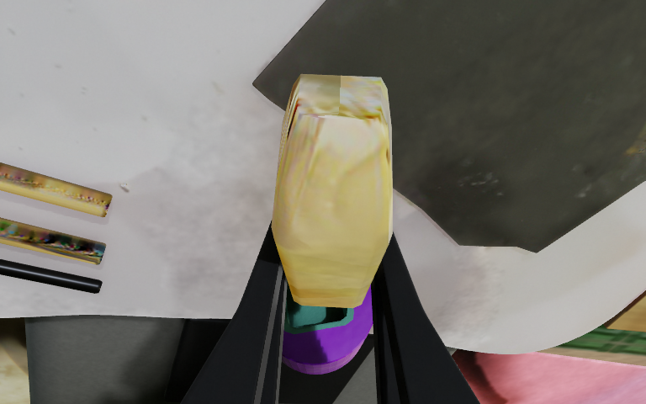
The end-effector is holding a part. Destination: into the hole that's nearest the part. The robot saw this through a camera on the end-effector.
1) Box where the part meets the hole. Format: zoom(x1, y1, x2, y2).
zoom(140, 104, 440, 404)
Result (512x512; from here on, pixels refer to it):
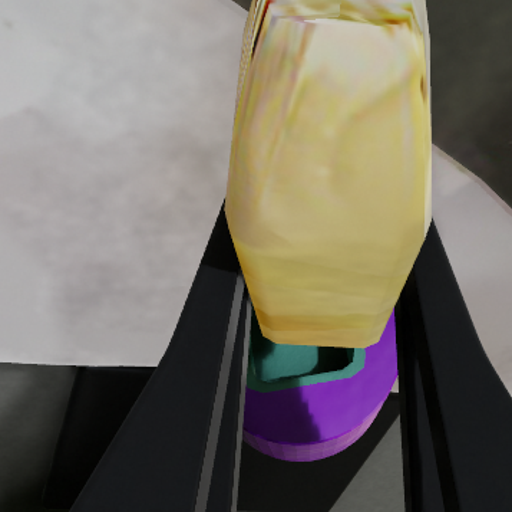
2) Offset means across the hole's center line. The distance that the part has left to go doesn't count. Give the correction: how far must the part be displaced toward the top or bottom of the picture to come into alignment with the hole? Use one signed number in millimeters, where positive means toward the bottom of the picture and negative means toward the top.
-1.5 mm
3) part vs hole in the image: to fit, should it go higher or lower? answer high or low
high
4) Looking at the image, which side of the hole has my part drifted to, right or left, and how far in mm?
Right, 5.7 mm
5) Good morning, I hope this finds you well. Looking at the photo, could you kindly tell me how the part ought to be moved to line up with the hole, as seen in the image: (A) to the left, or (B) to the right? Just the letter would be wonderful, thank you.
A
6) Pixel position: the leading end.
[322, 296]
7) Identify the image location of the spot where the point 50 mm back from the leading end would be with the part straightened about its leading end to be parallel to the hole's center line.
[328, 207]
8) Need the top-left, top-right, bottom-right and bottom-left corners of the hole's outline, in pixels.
[242, 301], [341, 284], [357, 367], [254, 385]
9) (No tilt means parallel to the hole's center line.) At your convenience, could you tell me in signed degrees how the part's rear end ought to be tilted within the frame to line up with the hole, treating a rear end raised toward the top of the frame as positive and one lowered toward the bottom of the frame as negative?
+3°
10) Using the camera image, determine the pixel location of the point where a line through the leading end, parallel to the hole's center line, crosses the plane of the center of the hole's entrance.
[319, 339]
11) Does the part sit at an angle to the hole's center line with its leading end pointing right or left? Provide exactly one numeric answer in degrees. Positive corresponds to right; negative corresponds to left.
0
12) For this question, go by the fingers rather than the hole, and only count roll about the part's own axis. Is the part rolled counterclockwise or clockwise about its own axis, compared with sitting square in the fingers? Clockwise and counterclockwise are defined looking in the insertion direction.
Clockwise
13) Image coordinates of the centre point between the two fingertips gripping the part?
[324, 200]
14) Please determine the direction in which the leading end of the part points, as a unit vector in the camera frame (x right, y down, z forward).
[0.00, 0.40, 0.92]
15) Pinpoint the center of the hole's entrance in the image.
[299, 333]
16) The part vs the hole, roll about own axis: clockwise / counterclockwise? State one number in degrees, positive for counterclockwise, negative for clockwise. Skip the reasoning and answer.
-13
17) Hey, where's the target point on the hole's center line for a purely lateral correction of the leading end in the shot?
[297, 290]
